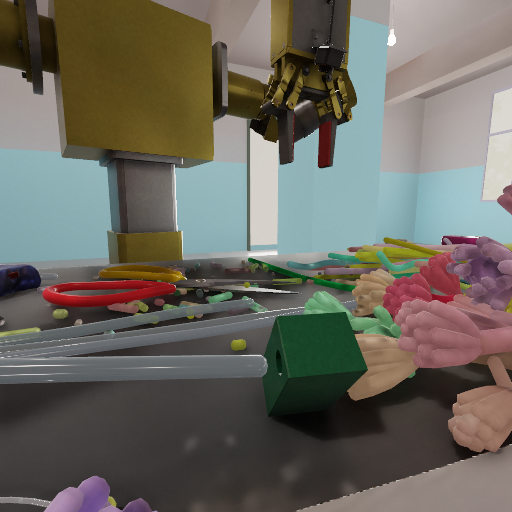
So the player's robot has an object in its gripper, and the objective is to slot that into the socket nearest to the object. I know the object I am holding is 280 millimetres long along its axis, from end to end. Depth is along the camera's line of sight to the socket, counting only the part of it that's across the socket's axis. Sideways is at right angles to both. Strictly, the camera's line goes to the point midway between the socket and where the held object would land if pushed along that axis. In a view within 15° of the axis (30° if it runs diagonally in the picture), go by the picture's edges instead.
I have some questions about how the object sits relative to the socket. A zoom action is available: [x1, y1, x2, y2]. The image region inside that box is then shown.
[190, 320, 320, 450]
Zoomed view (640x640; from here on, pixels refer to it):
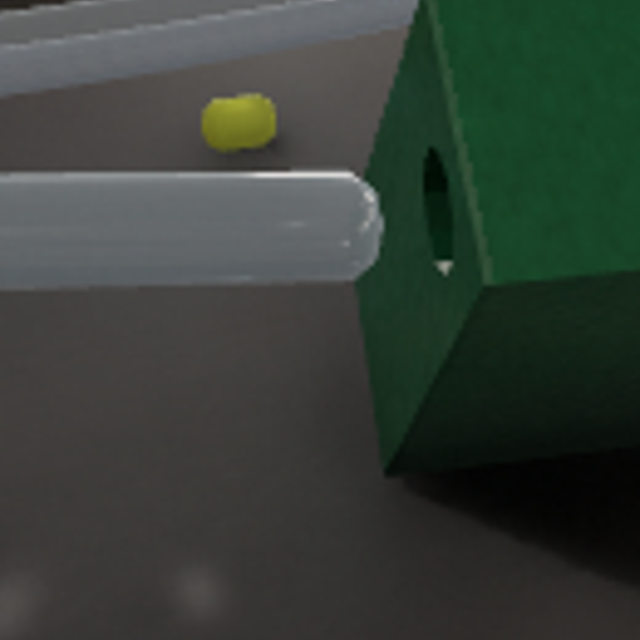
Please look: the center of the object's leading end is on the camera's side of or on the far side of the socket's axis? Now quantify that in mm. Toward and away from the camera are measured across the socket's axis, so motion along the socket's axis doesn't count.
1 mm to the far side
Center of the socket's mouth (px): [437, 208]
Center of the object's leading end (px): [382, 224]
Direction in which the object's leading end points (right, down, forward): [0.98, 0.04, 0.17]
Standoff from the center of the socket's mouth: 4 mm
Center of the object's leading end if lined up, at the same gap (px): [383, 213]
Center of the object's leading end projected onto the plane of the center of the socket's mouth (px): [437, 219]
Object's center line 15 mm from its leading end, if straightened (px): [159, 245]
